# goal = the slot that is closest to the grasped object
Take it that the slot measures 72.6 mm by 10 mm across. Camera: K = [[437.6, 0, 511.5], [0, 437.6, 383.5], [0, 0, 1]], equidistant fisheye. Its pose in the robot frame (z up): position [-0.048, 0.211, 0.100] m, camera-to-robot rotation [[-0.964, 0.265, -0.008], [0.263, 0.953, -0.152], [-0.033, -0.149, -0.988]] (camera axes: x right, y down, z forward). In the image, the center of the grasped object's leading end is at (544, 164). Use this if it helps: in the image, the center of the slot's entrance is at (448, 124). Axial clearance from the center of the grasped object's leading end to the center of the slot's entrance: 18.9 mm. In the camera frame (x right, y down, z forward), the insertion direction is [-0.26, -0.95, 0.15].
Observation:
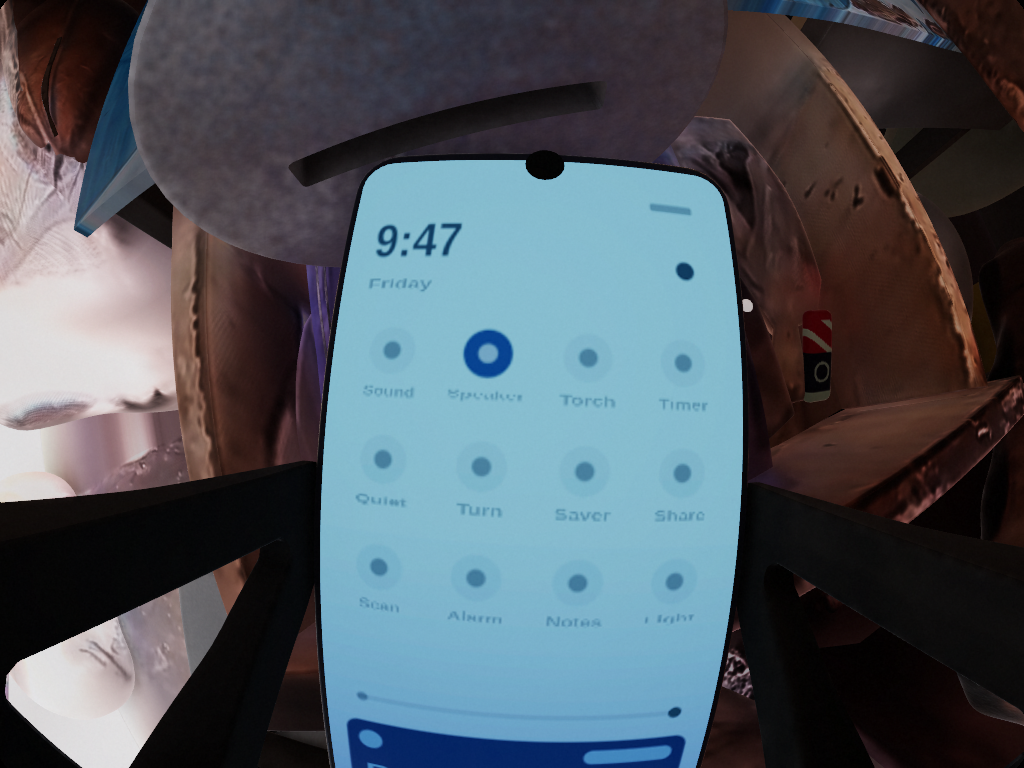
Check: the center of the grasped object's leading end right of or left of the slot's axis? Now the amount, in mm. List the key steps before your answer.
Leading end at (544, 164), slot at (448, 124)
Gap along the axis ≈ 18.9 mm
Pushed straight in, it lands at (518, 101)
Its miss has a component of 74.1 px right
Scale that way ≈ 4.62 px/mm
Offset = 74.1 / 4.62 = 16.0 mm
Answer: 16.0 mm right
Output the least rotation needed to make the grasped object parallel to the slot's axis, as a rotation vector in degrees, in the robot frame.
[-1, 0, 18]
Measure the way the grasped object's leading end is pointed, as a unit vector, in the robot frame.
[-0.31, -0.95, -0.01]
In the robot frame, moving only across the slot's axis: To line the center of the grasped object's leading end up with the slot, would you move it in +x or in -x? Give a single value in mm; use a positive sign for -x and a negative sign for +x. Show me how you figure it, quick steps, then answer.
Move right ≈ -16.0 mm, along [-0.99, 0.00, 0.14]
Move away from the camera ≈ 0.1 mm, along [-0.14, 0.00, -0.99]
x: -16.0 × -0.99 + 0.1 × -0.14 = 15.8 mm
Answer: -15.8
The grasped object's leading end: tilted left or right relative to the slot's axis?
Right
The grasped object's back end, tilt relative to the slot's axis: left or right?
Left
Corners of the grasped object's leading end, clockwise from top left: (379, 154), (709, 167), (695, 191), (391, 178)
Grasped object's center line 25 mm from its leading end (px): (541, 278)
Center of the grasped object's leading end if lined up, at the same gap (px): (467, 189)
